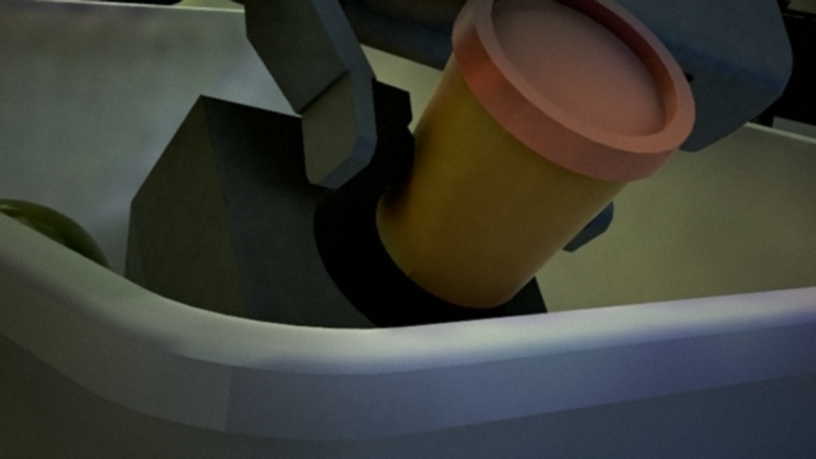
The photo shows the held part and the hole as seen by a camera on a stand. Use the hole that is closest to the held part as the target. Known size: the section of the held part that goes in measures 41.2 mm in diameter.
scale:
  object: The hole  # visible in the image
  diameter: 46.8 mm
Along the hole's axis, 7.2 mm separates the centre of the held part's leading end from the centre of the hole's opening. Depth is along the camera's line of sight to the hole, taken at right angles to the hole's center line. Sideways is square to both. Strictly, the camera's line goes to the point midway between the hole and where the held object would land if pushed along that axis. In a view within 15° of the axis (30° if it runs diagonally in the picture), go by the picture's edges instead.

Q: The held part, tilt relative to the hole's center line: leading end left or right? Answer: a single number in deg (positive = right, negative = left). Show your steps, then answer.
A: Leading end at (450, 242)
50 mm back along its center line: (573, 75)
If it were straight, that would be at (587, 82)
The difference has a component of 15.1 px left
At about 5.27 px/mm, that's 15.1 / 5.27 = 2.9 mm
Its back end leans asin(2.9 / 50) = 3° that way, so its leading end points right
=> 3
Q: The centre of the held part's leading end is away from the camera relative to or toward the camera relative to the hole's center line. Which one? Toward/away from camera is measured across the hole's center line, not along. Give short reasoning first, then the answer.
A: Leading end at (450, 242), hole at (412, 261)
Gap along the axis ≈ 7.2 mm
Pushed straight in, it lands at (432, 263)
Its miss has a component of 11.2 px away from the camera
Scale that way ≈ 2.92 px/mm
Offset = 11.2 / 2.92 = 3.8 mm
=> away
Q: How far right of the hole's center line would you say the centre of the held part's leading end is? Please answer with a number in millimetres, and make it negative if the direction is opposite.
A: 3.5
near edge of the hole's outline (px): (364, 316)
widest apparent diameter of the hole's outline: 224 px
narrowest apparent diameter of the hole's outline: 138 px
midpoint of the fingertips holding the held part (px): (468, 213)
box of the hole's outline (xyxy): [313, 174, 506, 353]
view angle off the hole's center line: 52 degrees
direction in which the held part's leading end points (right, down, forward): [-0.45, 0.64, 0.62]
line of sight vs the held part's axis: 52 degrees
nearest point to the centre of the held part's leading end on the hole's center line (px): (430, 240)
